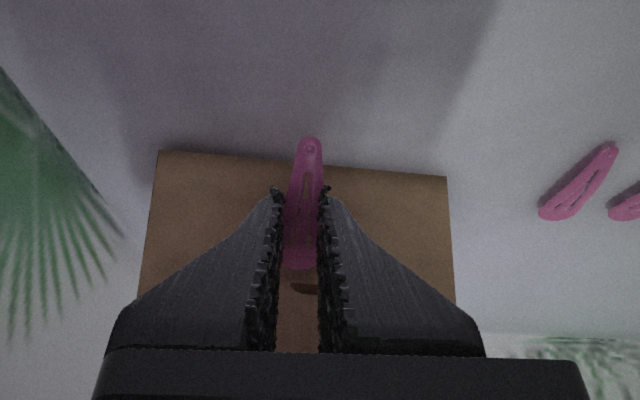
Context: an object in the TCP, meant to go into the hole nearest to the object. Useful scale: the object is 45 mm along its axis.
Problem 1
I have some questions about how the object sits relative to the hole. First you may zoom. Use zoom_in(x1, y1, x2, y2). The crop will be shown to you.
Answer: zoom_in(190, 130, 380, 320)
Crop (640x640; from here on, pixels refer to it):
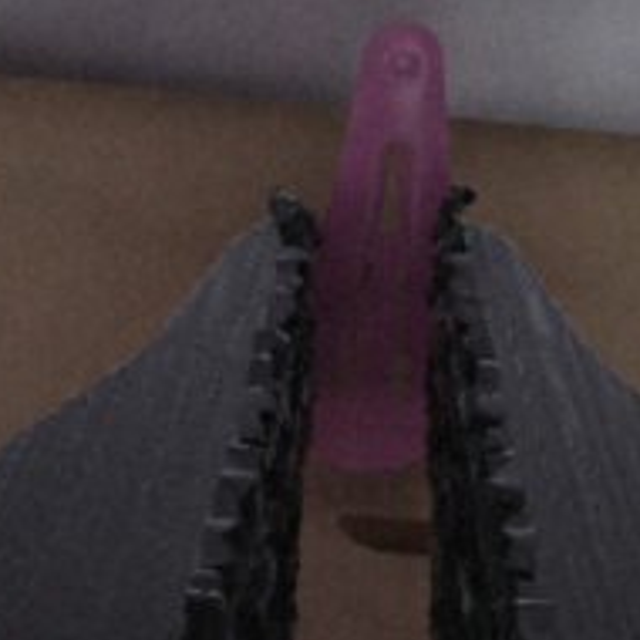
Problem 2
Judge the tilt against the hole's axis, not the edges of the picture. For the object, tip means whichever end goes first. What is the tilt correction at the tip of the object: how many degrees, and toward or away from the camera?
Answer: 18° away from the camera
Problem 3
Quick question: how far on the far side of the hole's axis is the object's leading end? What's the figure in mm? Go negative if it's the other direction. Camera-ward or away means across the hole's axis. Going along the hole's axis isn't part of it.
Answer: 1
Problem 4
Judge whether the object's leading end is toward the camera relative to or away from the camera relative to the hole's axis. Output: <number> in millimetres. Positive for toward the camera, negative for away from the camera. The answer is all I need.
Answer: -1
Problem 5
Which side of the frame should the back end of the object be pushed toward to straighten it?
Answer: Right
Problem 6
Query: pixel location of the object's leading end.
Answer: [364, 469]
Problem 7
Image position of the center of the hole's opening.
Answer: [418, 537]
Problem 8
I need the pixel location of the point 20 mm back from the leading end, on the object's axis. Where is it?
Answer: [381, 295]
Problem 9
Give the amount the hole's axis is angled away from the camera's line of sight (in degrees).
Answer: 21
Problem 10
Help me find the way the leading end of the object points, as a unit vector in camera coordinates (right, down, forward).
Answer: [-0.09, 0.73, 0.68]
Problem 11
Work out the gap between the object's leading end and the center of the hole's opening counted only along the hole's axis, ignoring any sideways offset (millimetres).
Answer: 6
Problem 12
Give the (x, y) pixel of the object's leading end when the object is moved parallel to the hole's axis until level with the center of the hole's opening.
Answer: [355, 495]
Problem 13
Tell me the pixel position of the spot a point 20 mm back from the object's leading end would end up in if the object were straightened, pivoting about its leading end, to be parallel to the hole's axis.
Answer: [397, 371]
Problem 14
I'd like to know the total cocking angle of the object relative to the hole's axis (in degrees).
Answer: 20
